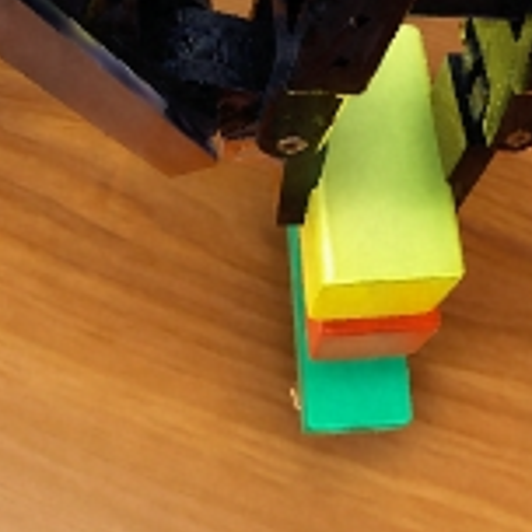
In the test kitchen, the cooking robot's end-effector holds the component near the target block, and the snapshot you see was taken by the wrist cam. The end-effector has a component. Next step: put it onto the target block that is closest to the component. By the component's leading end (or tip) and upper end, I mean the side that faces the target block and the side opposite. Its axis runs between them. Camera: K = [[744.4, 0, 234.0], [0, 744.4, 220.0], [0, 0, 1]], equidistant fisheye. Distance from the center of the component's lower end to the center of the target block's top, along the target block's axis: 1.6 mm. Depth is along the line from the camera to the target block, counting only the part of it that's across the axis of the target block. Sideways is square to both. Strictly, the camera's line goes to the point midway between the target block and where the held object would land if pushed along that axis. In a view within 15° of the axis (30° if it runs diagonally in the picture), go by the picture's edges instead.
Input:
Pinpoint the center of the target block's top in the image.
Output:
[369, 211]

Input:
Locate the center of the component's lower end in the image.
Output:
[356, 197]

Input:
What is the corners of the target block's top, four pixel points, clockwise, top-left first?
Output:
[300, 106], [409, 104], [443, 328], [320, 336]

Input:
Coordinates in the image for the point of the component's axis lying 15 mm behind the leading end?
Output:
[366, 170]

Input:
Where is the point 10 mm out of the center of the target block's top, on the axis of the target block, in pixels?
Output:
[376, 194]

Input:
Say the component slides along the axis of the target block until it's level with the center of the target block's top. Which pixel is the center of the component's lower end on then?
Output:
[355, 200]
